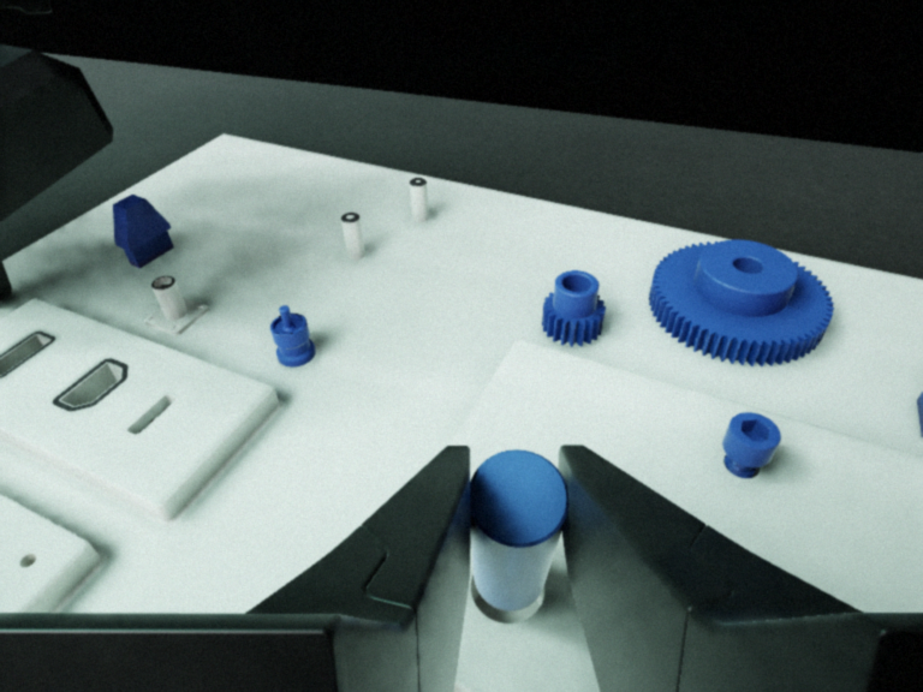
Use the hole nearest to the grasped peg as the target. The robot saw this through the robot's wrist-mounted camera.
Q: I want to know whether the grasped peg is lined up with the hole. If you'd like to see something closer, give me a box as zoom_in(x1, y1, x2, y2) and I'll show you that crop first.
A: zoom_in(340, 252, 780, 692)
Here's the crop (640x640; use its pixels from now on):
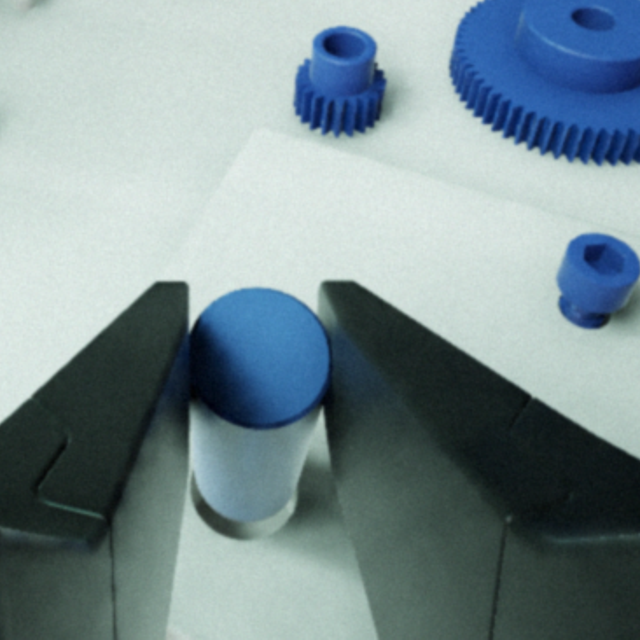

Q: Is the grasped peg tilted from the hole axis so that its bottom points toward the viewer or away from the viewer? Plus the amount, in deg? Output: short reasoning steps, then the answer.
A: If it were straight, the grasped peg would be seen about 28° from end-on
It's seen about 14° from end-on
Its tail end leans 28 - 14 = 14° toward the viewer, so its bottom points away from the viewer
Final answer: away, 14°

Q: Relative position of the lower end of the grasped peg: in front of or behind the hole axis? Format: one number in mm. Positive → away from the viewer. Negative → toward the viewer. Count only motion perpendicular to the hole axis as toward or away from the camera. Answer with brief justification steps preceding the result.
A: Bottom at (246, 467), hole at (243, 486)
Gap along the axis ≈ 9.2 mm
Pushed straight in, it lands at (244, 496)
Its miss has a component of 9.8 px toward the viewer
Scale that way ≈ 6.05 px/mm
Offset = 9.8 / 6.05 = 1.6 mm
Final answer: -1.6
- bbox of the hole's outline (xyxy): [191, 438, 296, 539]
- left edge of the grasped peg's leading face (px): (194, 463)
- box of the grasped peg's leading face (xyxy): [194, 415, 298, 522]
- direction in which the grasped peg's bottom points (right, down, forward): [0.03, 0.55, 0.83]
